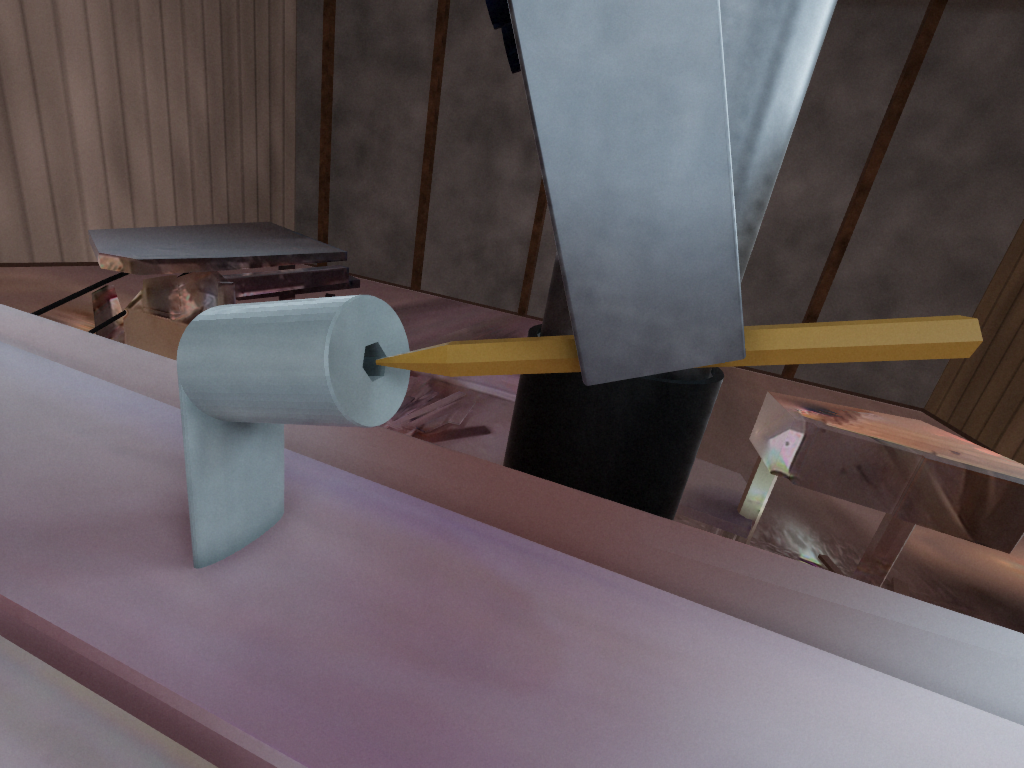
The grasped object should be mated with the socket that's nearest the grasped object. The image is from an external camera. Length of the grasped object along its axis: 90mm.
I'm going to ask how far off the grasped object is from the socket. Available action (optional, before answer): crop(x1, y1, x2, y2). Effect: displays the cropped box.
crop(320, 220, 570, 470)
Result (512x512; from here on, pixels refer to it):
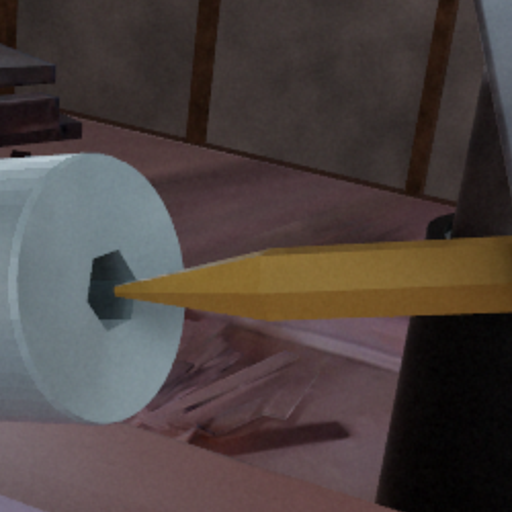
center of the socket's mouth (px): [112, 290]
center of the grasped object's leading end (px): [116, 291]
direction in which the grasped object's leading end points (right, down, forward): [-0.98, 0.03, 0.18]

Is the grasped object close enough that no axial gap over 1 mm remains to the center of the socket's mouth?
yes
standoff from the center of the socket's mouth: 0.4 mm
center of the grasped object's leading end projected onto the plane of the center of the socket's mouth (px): [112, 291]
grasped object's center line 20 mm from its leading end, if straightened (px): [327, 288]

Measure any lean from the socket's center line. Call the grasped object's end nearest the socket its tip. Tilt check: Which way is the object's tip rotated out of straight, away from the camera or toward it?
The tip is rotated 9.0° toward the camera.

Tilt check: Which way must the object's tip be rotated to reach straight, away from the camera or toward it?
The tip must be rotated 9.0° away from the camera.

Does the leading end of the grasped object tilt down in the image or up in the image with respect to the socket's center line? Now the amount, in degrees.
1.6° down

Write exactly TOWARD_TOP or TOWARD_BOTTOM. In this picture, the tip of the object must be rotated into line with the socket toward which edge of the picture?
TOWARD_TOP
